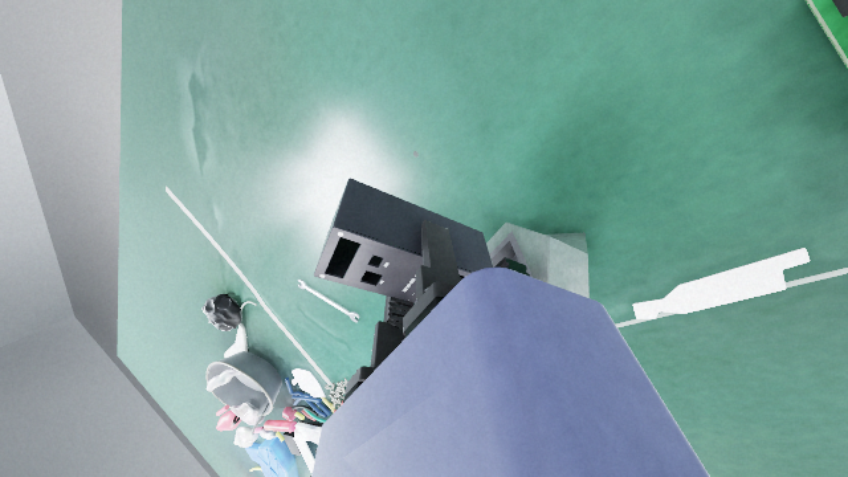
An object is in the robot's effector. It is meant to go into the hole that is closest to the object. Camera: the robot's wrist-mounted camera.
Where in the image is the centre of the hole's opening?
[499, 281]
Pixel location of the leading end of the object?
[472, 273]
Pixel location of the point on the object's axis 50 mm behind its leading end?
[406, 251]
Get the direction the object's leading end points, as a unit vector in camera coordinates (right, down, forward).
[0.88, 0.32, 0.35]
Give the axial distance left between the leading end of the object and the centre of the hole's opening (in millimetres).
25 mm
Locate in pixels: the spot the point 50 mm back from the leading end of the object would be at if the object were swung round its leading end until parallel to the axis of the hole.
[406, 250]
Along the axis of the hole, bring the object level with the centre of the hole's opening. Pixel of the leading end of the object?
[501, 283]
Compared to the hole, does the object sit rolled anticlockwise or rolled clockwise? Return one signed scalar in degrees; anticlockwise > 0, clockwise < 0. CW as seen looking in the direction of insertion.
-1
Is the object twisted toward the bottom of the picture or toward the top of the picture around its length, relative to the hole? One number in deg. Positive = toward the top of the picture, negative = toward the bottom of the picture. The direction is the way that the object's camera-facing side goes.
-1
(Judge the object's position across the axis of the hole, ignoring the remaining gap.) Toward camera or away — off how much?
2 mm toward the camera.
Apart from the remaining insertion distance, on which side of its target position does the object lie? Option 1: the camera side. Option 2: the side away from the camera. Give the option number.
1
